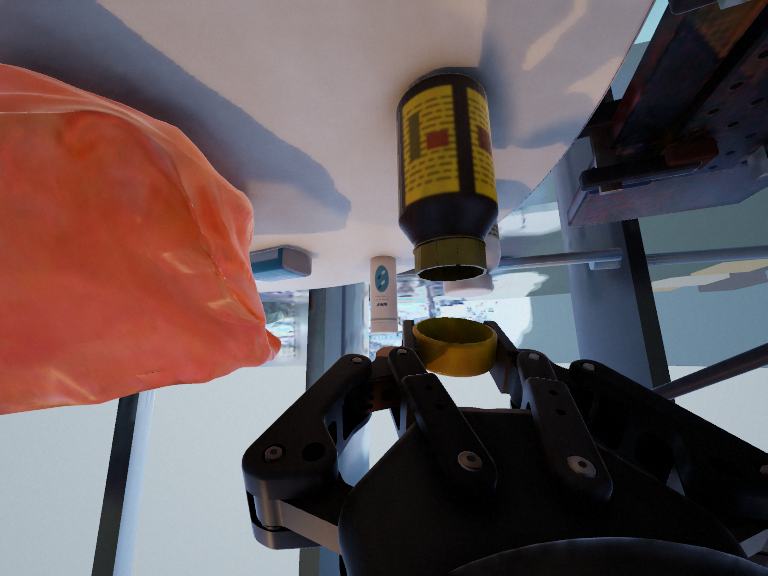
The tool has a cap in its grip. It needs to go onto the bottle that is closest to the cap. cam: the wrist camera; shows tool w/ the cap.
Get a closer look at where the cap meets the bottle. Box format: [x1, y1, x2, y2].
[400, 230, 560, 390]
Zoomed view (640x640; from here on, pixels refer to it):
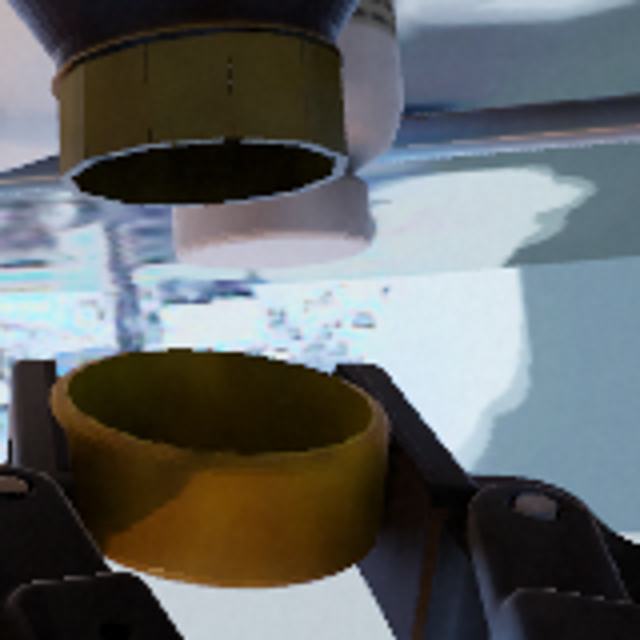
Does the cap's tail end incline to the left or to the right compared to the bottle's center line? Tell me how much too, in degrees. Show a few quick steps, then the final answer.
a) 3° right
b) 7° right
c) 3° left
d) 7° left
Leading end at [215, 393]
10 mm back along its center line: [210, 467]
If it were straight, that would be at [220, 474]
The difference has a component of 9.7 px to the left
At about 8.07 px/mm, that's 9.7 / 8.07 = 1.2 mm
Its tail end leans asin(1.2 / 10) = 7° that way, so its leading end points to the right
Final answer: d
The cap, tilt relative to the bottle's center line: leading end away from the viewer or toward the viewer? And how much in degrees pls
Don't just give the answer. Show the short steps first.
If it were straight, the cap would be seen about 87° from end-on
It's seen about 110° from end-on
Its tail end leans 110 - 87 = 23° away from the viewer, so its leading end points toward the viewer
Final answer: toward, 23°
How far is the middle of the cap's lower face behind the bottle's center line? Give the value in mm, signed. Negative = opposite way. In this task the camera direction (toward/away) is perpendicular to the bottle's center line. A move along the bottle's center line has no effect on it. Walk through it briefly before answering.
Leading end at [215, 393], bottle at [201, 178]
Gap along the axis ≈ 27.3 mm
Pushed straight on, it lands at [201, 184]
Its miss has a component of 6.9 px away from the viewer
Scale that way ≈ 1.79 px/mm
Offset = 6.9 / 1.79 = 3.9 mm
Final answer: +3.9
